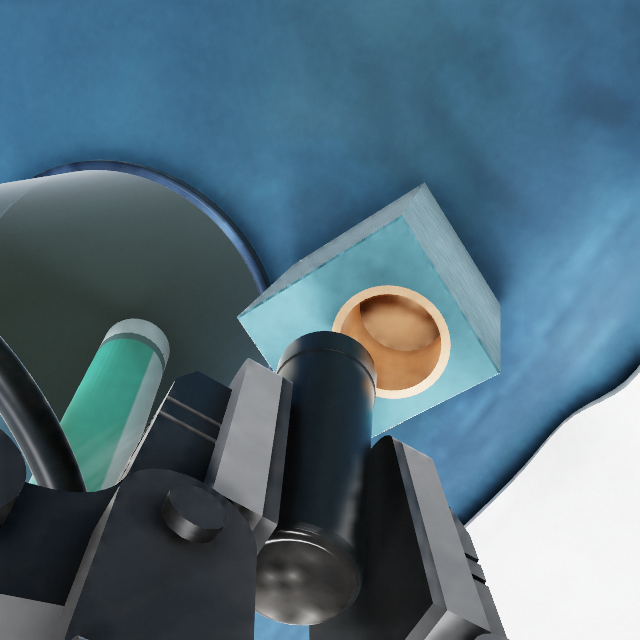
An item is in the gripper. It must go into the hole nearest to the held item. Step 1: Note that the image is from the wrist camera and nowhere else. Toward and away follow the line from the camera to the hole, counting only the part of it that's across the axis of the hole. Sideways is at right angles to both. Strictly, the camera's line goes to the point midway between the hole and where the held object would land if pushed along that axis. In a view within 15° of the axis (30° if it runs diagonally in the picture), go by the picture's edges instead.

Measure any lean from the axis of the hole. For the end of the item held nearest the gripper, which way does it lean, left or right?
right

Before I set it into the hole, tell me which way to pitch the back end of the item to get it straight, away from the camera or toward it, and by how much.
Toward the camera by 5°

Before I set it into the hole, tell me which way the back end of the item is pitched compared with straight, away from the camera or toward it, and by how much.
Away from the camera by 5°

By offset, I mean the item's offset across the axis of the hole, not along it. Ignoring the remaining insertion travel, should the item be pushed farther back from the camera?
No.

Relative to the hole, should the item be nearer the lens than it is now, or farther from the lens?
Nearer

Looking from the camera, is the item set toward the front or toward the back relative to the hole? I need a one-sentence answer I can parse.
It is set toward the back.

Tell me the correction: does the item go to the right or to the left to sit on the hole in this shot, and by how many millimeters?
To the right, 7.2 millimeters

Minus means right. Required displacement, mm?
-7.2 mm

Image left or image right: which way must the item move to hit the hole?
Image right
